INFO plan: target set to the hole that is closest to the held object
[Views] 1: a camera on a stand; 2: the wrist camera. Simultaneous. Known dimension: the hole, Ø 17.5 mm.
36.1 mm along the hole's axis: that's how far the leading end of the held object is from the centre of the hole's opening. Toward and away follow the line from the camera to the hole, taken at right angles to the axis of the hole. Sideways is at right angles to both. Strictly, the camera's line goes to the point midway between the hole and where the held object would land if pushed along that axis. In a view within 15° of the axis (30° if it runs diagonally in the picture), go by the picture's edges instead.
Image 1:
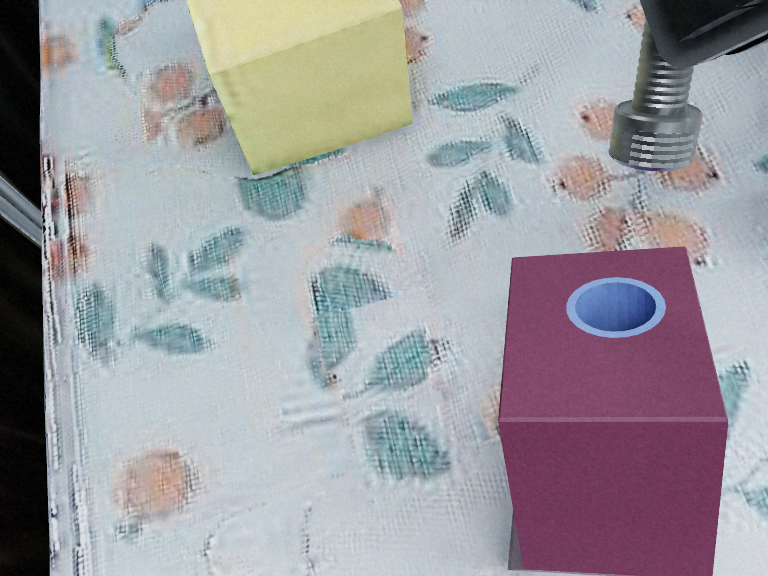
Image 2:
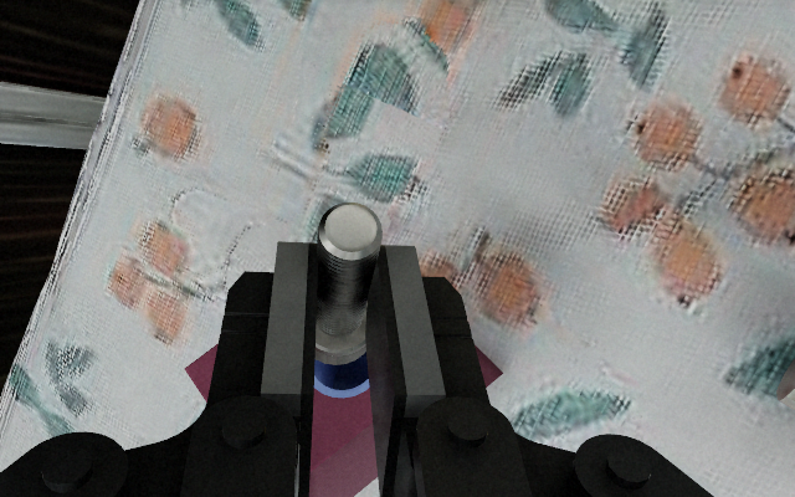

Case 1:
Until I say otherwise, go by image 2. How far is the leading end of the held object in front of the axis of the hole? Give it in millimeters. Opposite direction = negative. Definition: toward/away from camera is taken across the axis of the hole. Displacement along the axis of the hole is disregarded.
7.2
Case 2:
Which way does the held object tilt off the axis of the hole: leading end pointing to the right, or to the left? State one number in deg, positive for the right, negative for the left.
-10.9
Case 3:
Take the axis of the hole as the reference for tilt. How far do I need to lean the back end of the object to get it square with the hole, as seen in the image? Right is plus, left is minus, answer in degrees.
-10.9°
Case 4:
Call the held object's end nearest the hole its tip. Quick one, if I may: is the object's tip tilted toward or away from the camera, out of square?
Away
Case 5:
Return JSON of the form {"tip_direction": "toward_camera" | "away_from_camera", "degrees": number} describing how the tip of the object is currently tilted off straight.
{"tip_direction": "away_from_camera", "degrees": 8.3}
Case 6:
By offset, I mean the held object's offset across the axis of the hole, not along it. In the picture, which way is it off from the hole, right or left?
right
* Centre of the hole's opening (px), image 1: (614, 306)
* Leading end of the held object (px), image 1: (649, 159)
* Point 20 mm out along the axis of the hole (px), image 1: (612, 232)
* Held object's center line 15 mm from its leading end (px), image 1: (663, 81)
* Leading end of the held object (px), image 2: (336, 328)
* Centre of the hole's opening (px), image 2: (343, 356)
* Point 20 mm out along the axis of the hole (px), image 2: (327, 330)
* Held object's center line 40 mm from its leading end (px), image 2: (347, 253)
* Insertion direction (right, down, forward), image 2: [0.12, 0.42, 0.90]
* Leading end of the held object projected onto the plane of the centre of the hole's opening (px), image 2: (363, 375)
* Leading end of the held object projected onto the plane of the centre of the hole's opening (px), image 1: (649, 302)
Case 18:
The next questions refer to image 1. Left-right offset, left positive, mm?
-7.3 mm
